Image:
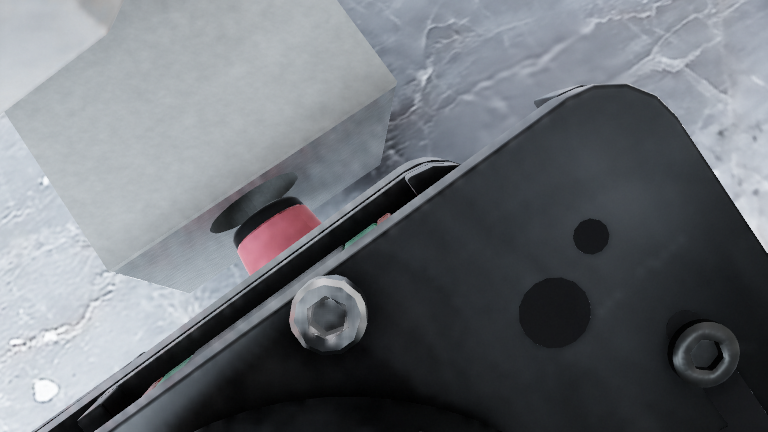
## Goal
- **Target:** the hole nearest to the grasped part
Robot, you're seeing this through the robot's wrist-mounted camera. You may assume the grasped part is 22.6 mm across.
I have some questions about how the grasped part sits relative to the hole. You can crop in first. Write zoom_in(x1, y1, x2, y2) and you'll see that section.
zoom_in(150, 110, 330, 290)
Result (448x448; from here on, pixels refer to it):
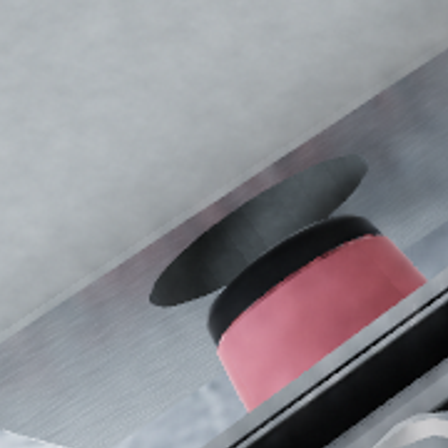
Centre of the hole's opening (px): (261, 231)
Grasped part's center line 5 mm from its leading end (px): (307, 300)
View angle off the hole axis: 76 degrees
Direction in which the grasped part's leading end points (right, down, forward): [-0.59, -0.80, 0.12]
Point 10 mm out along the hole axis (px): (321, 318)
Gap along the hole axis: 2.5 mm
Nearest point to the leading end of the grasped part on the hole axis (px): (276, 253)
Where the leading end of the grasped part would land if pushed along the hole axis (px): (262, 237)
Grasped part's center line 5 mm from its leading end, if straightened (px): (306, 300)
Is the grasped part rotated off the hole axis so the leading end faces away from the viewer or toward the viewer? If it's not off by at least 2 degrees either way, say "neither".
neither
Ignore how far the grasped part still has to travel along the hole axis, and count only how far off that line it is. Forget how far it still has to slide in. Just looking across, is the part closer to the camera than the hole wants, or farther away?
farther away
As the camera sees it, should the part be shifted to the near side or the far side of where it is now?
the near side
